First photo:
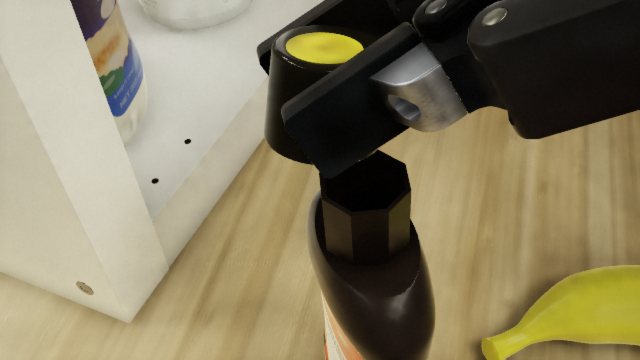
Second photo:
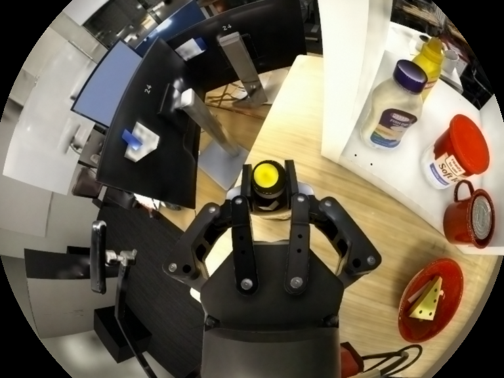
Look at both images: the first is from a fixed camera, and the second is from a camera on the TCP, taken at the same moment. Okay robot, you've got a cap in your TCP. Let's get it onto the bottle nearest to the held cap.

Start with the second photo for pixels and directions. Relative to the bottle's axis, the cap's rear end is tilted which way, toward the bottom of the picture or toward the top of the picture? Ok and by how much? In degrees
Down, 9°
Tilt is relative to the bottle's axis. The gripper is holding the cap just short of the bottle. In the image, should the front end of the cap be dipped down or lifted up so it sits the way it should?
down
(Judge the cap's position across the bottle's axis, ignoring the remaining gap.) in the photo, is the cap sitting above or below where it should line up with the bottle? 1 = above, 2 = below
1
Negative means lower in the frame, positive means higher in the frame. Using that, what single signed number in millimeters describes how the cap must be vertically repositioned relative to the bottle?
-9 mm
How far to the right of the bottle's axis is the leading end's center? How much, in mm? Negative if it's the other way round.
+8
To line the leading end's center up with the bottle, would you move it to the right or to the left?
Left
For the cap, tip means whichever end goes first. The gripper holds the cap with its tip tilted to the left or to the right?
The tip is tilted to the left.
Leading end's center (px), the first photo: (322, 135)
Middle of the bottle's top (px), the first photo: (364, 181)
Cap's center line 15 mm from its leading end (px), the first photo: (325, 85)
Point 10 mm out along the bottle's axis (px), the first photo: (363, 155)
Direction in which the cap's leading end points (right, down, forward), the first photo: [-0.05, 0.83, 0.55]
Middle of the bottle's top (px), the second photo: (264, 194)
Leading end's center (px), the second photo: (269, 181)
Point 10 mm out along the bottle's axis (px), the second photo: (261, 192)
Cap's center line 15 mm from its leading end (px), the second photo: (269, 179)
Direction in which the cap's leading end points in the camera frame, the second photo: [0.11, 0.10, 0.99]
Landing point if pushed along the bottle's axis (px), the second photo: (272, 184)
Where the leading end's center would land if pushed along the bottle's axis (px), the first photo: (325, 166)
